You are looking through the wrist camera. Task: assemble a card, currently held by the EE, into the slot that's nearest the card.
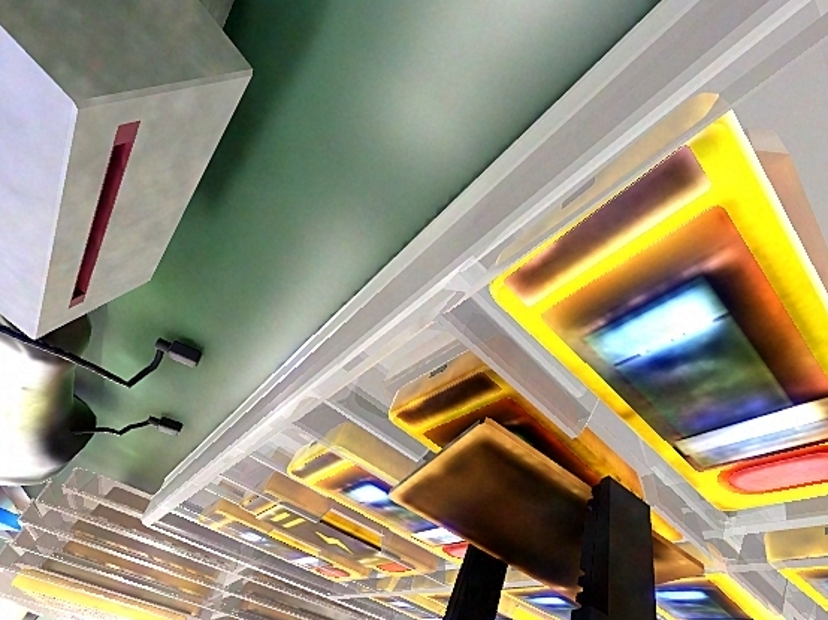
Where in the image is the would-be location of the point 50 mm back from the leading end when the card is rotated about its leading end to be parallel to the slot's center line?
(527, 565)

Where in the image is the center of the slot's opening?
(96, 235)

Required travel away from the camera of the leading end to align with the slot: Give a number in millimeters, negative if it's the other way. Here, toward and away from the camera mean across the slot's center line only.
2

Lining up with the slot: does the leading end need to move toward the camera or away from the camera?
away

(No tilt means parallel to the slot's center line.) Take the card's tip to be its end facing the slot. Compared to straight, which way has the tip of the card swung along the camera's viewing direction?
Away from the camera

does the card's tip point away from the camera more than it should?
yes

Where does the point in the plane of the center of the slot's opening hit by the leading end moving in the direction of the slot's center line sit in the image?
(164, 184)

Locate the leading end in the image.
(428, 461)

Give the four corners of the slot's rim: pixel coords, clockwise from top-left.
(114, 145), (133, 140), (85, 293), (71, 300)

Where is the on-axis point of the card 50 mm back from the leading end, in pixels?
(557, 539)

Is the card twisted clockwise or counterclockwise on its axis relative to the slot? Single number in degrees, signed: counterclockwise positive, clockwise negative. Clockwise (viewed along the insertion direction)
-3

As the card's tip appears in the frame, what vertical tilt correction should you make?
Tip tilted up

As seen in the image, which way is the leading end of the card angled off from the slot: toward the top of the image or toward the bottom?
bottom
